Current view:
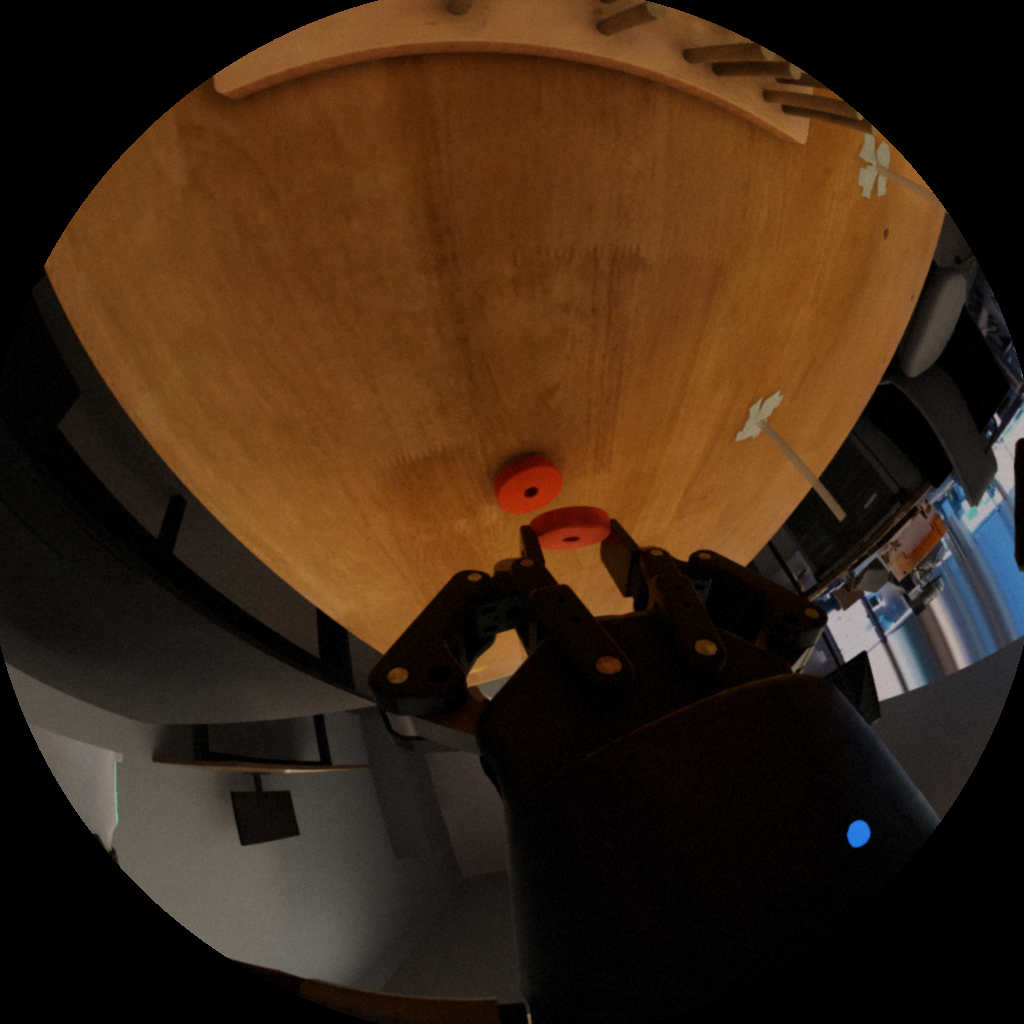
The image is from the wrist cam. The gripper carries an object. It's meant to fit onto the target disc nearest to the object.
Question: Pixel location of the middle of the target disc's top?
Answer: (531, 492)

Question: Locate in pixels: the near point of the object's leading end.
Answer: (561, 506)

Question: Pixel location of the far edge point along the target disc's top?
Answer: (540, 509)

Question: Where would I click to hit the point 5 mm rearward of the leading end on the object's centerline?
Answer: (570, 530)

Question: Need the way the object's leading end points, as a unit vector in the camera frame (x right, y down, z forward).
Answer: [-0.07, -0.93, 0.35]

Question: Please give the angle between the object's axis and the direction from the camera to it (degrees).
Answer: 72 deg

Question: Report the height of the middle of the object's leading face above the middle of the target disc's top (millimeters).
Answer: 30.5 mm

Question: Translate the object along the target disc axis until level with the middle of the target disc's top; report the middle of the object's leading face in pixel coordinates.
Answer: (545, 473)

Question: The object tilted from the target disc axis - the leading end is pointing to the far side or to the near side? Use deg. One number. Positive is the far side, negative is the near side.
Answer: -12

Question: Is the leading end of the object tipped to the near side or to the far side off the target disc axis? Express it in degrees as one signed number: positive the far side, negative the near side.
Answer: -12

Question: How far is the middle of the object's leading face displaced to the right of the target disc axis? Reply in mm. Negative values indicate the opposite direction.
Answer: 11.0

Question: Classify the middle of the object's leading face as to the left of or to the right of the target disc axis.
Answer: Right

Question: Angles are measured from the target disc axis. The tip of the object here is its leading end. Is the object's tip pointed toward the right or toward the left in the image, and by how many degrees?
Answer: Toward the right, 18°

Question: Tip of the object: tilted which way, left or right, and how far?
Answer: 18° to the right

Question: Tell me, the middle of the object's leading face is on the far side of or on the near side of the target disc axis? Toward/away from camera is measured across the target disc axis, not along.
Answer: Near side

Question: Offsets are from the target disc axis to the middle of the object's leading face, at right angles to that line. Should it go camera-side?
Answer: No.
